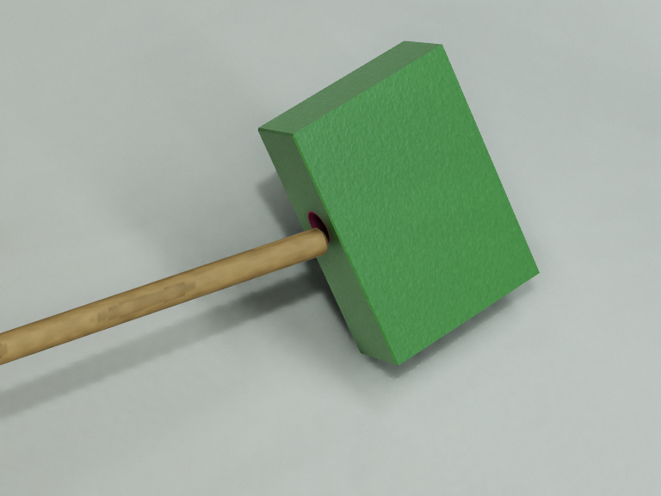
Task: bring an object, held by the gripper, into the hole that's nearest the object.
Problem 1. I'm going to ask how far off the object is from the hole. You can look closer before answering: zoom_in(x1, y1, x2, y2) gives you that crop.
zoom_in(230, 200, 360, 330)
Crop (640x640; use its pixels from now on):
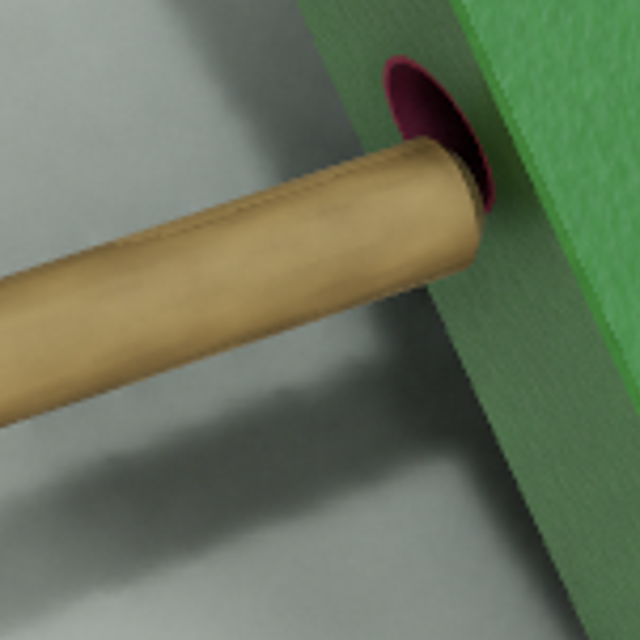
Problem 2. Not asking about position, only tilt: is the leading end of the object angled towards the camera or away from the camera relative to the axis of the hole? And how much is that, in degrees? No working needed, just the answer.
Away, 5°
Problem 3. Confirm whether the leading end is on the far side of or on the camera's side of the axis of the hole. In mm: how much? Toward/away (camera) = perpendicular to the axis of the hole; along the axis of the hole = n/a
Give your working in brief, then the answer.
Leading end at [459, 198], hole at [438, 135]
Gap along the axis ≈ 1.5 mm
Pushed straight in, it lands at [480, 184]
Its miss has a component of 9.4 px towards the camera
Scale that way ≈ 6.22 px/mm
Offset = 9.4 / 6.22 = 1.5 mm
Answer: Camera's side, 1.5 mm
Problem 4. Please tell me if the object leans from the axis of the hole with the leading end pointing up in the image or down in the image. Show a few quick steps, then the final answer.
Leading end at [459, 198]
20 mm back along its center line: [152, 301]
If it were straight, that would be at [176, 374]
The difference has a component of 74.3 px up in the image
At about 17.86 px/mm, that's 74.3 / 17.86 = 4.2 mm
Its tail end leans asin(4.2 / 20) = 12° that way, so its leading end points down in the image
Answer: Down
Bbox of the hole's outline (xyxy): [387, 62, 490, 208]
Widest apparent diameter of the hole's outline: 169 px
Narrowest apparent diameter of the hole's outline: 59 px
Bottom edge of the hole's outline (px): [483, 207]
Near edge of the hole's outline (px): [464, 119]
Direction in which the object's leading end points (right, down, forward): [0.86, -0.29, 0.43]
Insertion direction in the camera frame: [0.79, -0.50, 0.35]
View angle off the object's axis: 65°
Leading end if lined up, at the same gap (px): [417, 148]
